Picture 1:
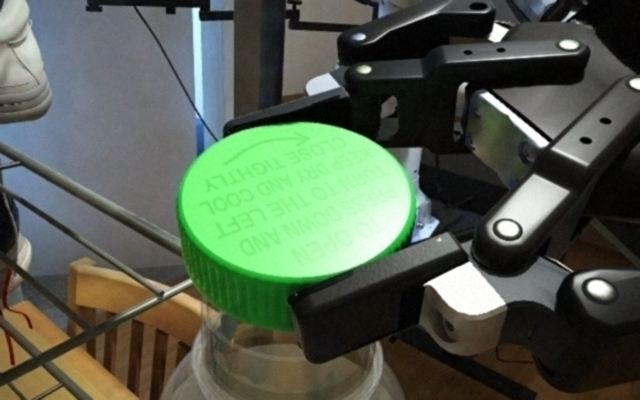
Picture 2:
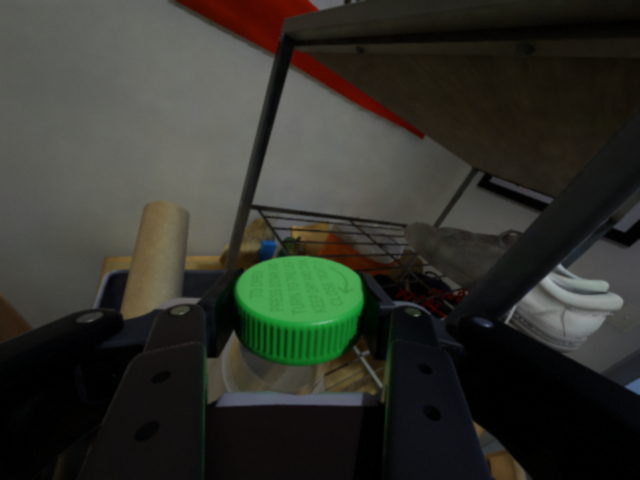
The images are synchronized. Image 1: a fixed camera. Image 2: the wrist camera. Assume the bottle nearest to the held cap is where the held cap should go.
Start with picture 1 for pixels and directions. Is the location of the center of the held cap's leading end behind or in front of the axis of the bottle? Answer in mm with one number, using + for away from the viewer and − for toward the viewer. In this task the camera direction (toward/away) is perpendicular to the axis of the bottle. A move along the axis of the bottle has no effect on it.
0.4

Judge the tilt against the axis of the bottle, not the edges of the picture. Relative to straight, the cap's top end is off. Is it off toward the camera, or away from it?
toward

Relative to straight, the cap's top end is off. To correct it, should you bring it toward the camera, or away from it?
away

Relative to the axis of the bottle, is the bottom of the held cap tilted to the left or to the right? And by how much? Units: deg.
Right, 2°

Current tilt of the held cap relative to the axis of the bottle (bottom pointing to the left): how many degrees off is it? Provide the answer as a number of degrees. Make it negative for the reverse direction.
-2

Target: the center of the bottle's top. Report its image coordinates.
(291,299)

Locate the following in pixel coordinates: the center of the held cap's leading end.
(297,234)

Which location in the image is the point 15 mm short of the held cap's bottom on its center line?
(297,192)

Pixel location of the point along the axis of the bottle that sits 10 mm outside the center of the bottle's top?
(293,268)

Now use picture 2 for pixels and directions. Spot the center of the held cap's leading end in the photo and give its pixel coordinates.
(300,312)

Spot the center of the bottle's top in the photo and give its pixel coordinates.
(286,338)

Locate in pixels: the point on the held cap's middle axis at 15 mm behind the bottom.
(302,284)

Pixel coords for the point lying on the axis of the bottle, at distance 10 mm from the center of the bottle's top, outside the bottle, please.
(293,325)

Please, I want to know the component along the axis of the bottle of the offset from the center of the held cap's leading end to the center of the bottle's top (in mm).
20.4 mm

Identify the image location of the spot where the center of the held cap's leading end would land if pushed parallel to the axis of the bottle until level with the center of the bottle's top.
(287,339)

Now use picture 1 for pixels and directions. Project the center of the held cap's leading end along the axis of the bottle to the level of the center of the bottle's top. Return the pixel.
(293,298)
